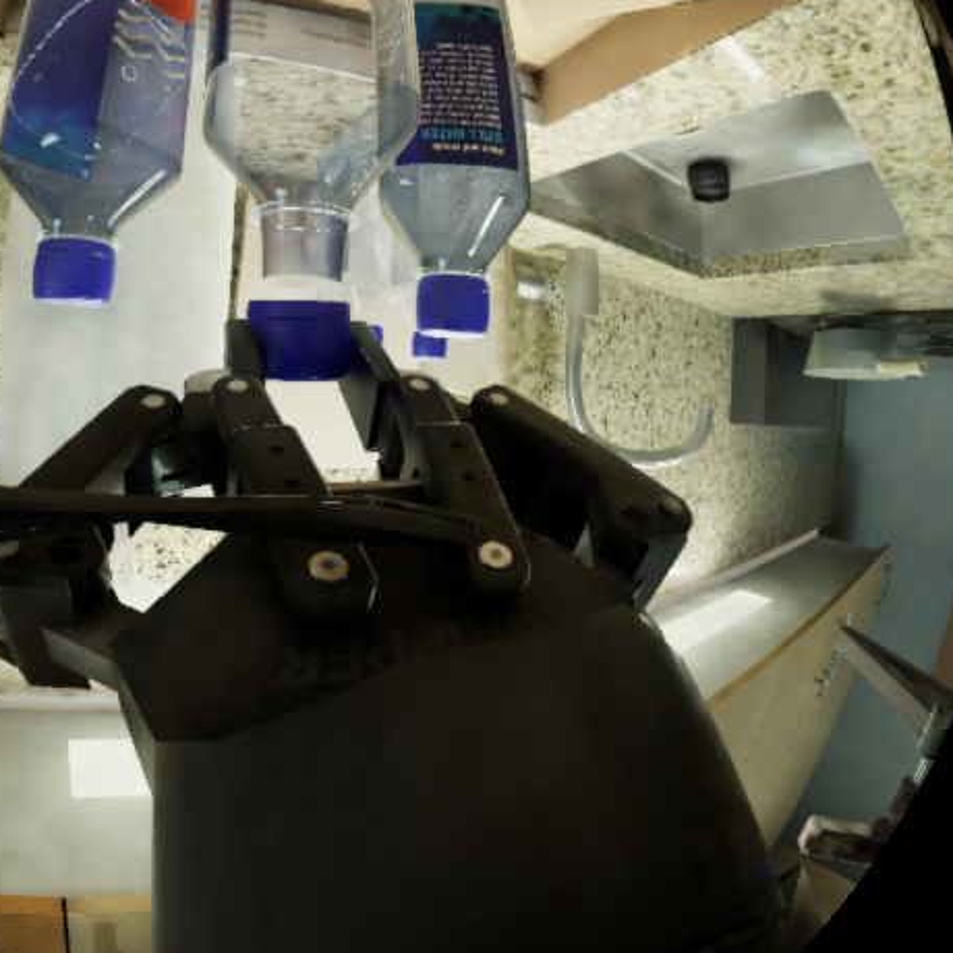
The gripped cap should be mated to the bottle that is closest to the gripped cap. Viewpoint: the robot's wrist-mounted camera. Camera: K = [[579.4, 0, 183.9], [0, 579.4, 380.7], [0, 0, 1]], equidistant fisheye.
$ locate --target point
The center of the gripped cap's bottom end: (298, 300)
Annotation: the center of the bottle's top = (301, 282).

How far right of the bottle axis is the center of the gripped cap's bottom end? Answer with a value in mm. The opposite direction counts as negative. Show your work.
Leading end at (298, 300), bottle at (301, 282)
Gap along the axis ≈ 5.6 mm
Pushed straight on, it lands at (299, 281)
Its miss has a component of 1.9 px left
Scale that way ≈ 3.49 px/mm
Offset = 1.9 / 3.49 = 0.5 mm
=> -0.5
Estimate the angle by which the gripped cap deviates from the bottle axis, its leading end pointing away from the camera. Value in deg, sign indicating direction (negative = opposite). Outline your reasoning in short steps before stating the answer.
If it were straight, the gripped cap would be seen about 82° from end-on
It's seen about 90° from end-on
Its back end leans 90 - 82 = 8° away from the camera, so its leading end points toward the camera
=> -8
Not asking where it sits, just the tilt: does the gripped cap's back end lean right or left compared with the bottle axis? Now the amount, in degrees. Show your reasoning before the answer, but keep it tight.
Leading end at (298, 300)
20 mm back along its center line: (297, 370)
If it were straight, that would be at (294, 371)
The difference has a component of 3.2 px right
At about 3.51 px/mm, that's 3.2 / 3.51 = 0.9 mm
Its back end leans asin(0.9 / 20) = 3° that way, so its leading end points left
=> 3 deg right
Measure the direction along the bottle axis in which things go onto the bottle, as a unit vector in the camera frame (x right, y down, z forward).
[0.07, -1.00, -0.01]
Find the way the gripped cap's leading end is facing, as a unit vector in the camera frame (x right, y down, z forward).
[0.00, -0.99, -0.13]
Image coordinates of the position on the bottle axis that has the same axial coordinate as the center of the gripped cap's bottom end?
(300, 301)
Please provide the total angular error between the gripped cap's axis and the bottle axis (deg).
8
